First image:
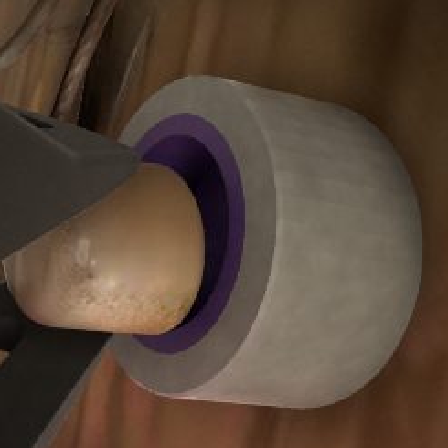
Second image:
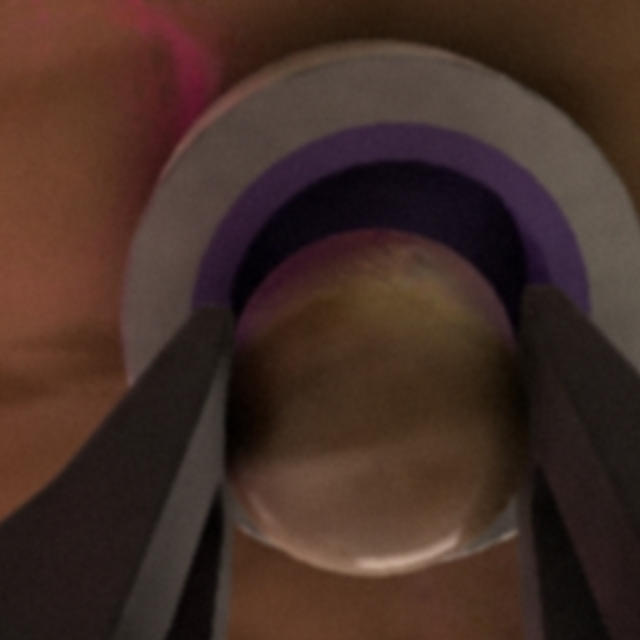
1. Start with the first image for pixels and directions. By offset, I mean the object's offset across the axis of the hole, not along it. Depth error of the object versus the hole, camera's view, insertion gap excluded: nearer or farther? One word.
nearer
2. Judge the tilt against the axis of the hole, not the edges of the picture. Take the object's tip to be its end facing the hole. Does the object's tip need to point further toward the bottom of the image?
Yes
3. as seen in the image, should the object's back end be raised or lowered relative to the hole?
it should be raised.
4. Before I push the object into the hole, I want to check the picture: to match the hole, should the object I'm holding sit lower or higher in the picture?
higher
